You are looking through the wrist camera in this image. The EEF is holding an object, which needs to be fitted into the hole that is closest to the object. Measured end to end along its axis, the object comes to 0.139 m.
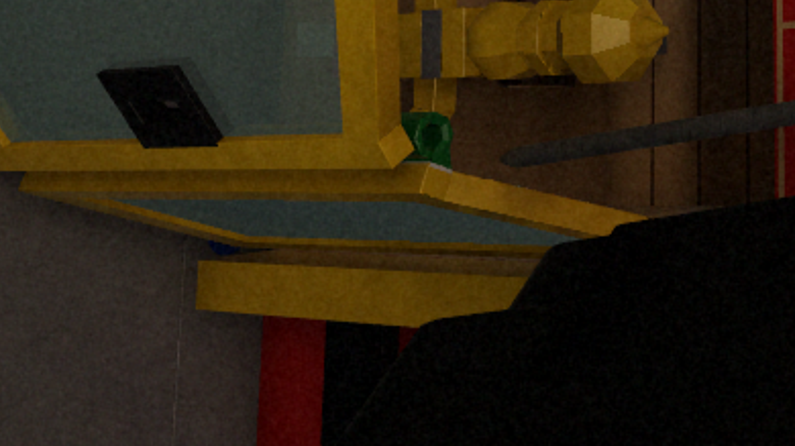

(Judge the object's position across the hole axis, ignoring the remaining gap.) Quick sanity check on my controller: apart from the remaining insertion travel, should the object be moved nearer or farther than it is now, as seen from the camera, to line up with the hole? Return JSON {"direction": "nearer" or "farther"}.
{"direction": "nearer"}
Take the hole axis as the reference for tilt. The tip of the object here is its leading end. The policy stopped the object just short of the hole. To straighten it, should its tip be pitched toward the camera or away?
Its tip should be pitched toward the camera.
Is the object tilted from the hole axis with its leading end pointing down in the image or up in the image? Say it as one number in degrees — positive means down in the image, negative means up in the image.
6.1
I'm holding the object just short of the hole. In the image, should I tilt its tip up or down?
Up
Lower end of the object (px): (502, 159)
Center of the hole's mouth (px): (435, 135)
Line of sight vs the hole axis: 41.1°
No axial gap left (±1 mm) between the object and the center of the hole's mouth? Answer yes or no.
No
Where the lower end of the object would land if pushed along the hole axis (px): (443, 159)
